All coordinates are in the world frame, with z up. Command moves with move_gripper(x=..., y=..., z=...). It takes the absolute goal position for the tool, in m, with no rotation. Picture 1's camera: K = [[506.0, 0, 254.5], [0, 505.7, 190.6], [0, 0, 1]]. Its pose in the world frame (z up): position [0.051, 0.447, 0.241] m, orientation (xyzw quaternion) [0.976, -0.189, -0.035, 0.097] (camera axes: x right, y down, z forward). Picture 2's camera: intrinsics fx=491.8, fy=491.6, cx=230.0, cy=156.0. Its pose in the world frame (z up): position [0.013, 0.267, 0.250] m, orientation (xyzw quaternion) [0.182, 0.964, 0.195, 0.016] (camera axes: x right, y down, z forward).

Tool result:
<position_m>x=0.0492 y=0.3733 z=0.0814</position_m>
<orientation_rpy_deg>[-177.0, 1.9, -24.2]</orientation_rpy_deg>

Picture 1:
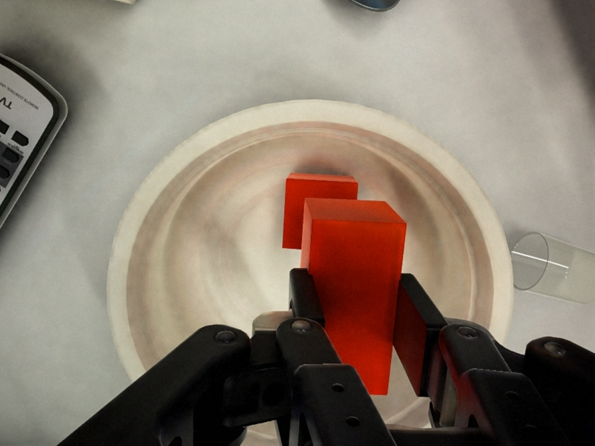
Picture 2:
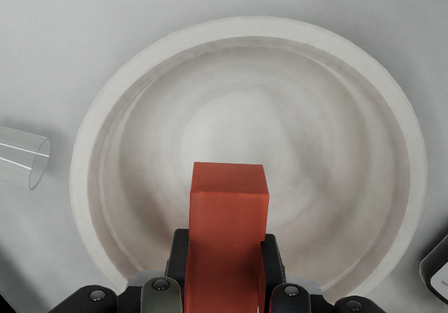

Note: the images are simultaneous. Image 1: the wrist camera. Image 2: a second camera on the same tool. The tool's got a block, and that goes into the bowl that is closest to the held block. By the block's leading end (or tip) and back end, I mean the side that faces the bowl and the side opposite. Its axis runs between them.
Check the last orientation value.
[-177.0, 1.9, -24.2]

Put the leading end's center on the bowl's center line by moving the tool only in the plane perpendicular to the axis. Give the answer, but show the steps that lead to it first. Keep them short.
Now at x=0.0492 y=0.3733 z=0.0814
Move by x=-0.0151 y=-0.0070 z=0.0000
x: 0.0492 - 0.0151 = 0.0341
y: 0.3733 - 0.0070 = 0.3663
z: 0.0814 + 0.0000 = 0.0814
Answer: move_gripper(x=0.0341, y=0.3663, z=0.0814)

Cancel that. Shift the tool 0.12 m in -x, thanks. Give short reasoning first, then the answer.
Now at x=0.0492 y=0.3733 z=0.0814
Move by x=-0.1200 y=0.0000 z=0.0000
x: 0.0492 - 0.1200 = -0.0708
y: 0.3733 + 0.0000 = 0.3733
z: 0.0814 + 0.0000 = 0.0814
Answer: move_gripper(x=-0.0708, y=0.3733, z=0.0814)
